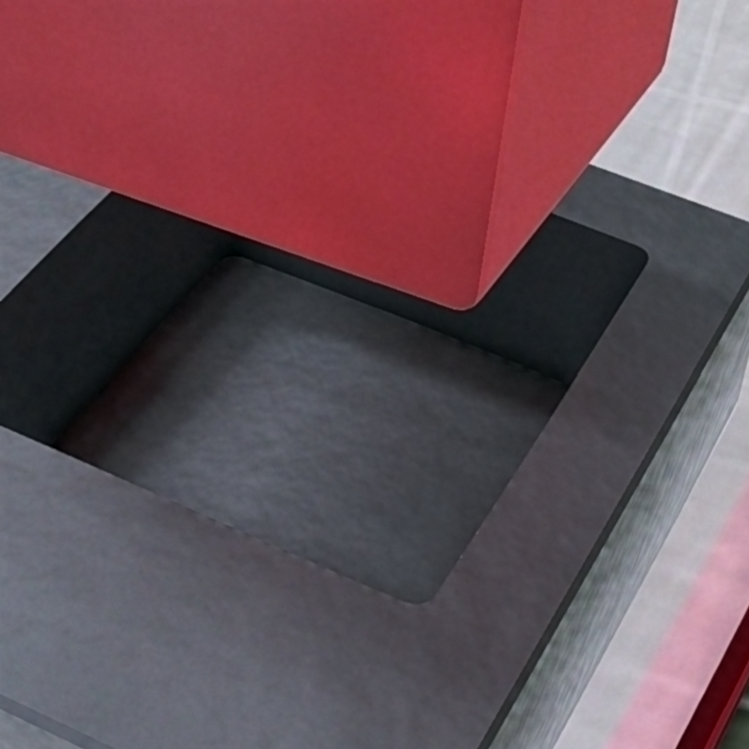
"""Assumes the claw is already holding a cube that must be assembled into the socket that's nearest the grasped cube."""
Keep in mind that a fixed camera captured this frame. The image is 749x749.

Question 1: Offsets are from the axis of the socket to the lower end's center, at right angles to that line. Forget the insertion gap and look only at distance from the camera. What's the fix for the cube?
Move it toward the camera.

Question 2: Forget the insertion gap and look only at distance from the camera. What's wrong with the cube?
Too far from the camera.

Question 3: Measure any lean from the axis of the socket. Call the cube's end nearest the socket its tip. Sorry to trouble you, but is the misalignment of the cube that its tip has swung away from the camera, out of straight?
No

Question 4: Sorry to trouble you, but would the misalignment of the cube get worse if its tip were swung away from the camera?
No
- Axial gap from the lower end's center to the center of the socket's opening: 33 mm

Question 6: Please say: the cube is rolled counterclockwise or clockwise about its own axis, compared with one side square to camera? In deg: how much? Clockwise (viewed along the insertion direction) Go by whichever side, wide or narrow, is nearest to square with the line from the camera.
25° clockwise

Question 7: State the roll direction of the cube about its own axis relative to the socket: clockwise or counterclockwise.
Counterclockwise

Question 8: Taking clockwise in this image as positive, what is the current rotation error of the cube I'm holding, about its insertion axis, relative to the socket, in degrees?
-3°
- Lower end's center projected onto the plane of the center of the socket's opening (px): (328, 287)
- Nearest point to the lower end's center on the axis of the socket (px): (300, 132)
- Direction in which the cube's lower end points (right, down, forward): [-0.13, 0.74, 0.66]

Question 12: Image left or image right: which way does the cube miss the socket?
Image right

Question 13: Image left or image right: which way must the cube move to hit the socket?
Image left
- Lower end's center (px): (324, 103)
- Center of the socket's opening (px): (306, 316)
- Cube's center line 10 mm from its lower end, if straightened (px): (323, 39)

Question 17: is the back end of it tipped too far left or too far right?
right

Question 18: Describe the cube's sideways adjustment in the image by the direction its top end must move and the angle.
Left, 4°
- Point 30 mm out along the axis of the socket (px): (301, 151)
